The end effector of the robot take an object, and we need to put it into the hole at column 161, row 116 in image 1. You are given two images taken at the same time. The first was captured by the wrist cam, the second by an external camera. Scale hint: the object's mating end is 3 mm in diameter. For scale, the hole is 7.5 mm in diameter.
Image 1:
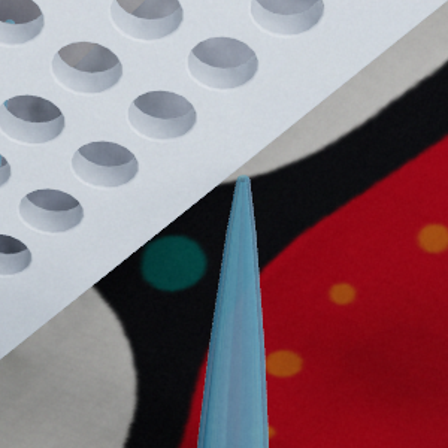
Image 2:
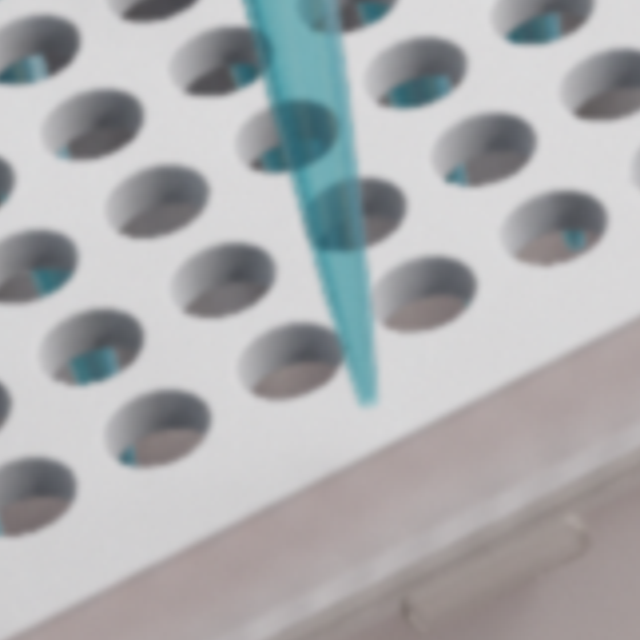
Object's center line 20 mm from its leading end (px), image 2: [322, 166]
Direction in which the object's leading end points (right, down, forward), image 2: [0.15, 0.83, 0.54]
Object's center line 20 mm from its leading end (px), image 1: [238, 305]
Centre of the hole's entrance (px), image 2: [289, 360]
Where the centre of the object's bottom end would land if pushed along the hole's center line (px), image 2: [378, 438]
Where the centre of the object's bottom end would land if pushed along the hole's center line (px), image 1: [244, 158]
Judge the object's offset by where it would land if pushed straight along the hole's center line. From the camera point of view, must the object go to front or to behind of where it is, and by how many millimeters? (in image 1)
To front, 5.7 mm
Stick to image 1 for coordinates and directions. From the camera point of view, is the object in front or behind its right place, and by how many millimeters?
Behind, 5.7 mm
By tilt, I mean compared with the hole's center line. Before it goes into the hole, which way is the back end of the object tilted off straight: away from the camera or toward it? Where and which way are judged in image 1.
The back end is tilted 6° toward the camera.
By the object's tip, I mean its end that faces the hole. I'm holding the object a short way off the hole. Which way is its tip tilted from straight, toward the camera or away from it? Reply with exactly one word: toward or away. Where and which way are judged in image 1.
away
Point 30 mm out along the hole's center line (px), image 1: [139, 328]
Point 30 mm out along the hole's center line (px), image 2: [199, 35]
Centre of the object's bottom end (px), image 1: [243, 180]
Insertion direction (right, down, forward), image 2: [0.19, 0.77, 0.61]
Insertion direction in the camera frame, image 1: [0.02, -0.64, 0.77]
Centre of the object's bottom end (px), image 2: [368, 402]
